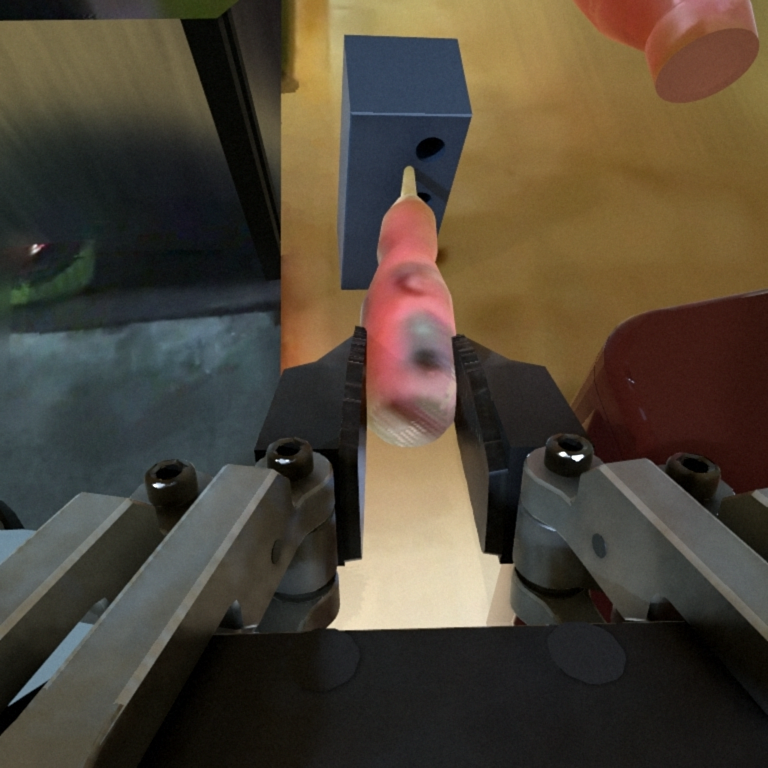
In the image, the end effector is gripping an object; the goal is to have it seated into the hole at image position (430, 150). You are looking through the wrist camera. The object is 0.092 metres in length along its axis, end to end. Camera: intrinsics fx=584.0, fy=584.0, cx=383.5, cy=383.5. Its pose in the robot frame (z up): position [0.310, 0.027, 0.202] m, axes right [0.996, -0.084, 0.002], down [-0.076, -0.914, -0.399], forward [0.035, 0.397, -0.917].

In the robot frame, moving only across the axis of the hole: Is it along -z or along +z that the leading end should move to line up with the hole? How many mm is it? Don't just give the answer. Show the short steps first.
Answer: Move right ≈ 7.2 mm, along [0.99, 0.00, 0.16]
Move to the far side ≈ -5.1 mm, along [0.16, 0.00, -0.99]
z: 7.2 × 0.16 + -5.1 × -0.99 = 6.2 mm
Final answer: +z, 6.2 mm
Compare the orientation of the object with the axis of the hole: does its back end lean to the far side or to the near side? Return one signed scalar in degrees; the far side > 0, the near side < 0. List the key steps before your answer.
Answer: Leading end at (408,171)
50 mm back along its center line: (411,286)
If it were straight, that would be at (428,317)
The difference has a component of 26.7 px to the near side
At about 2.03 px/mm, that's 26.7 / 2.03 = 13.2 mm
Its back end leans asin(13.2 / 50) = 15° that way, so its leading end points to the far side
Final answer: -15
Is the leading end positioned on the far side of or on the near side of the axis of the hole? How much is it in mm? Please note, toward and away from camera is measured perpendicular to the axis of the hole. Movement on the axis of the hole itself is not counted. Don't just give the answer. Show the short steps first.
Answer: Leading end at (408,171), hole at (430,150)
Gap along the axis ≈ 1.6 mm
Pushed straight in, it lands at (408,167)
Its miss has a component of 12.8 px to the far side
Scale that way ≈ 2.51 px/mm
Offset = 12.8 / 2.51 = 5.1 mm
Final answer: far side, 5.1 mm
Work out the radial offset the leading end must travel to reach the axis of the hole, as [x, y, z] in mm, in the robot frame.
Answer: [6.2, 0.0, 6.2]
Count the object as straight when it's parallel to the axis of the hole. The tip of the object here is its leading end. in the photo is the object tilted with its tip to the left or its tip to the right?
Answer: right
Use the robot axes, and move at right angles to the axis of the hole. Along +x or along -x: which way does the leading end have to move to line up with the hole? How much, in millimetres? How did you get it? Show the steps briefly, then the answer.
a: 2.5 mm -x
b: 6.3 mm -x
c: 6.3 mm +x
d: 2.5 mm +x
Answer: Move right ≈ 7.2 mm, along [0.99, 0.00, 0.16]
Move to the far side ≈ -5.1 mm, along [0.16, 0.00, -0.99]
x: 7.2 × 0.99 + -5.1 × 0.16 = 6.3 mm
Final answer: c
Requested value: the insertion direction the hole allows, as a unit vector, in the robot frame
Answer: [0.00, 1.00, 0.00]
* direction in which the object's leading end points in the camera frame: [0.01, -0.79, 0.62]
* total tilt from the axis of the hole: 16 deg
